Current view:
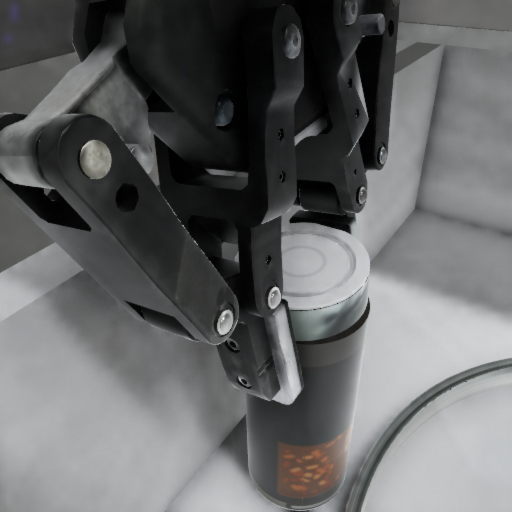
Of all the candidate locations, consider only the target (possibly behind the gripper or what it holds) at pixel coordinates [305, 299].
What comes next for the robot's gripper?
Tilt the held cap's top 3 degrees right and 4 degrees away from the camera, pivoting on its leading end. Shift the held cap 0.001 m right. Then guide it straight on.
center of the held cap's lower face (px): x=302, y=292
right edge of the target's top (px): x=370, y=302
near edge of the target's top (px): x=303, y=344
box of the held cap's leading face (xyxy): [238, 253, 368, 340]
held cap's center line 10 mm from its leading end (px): x=301, y=268
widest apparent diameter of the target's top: 129 px
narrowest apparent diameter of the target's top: 81 px
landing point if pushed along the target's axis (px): x=301, y=298
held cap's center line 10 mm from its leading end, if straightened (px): x=303, y=266
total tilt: 5 degrees
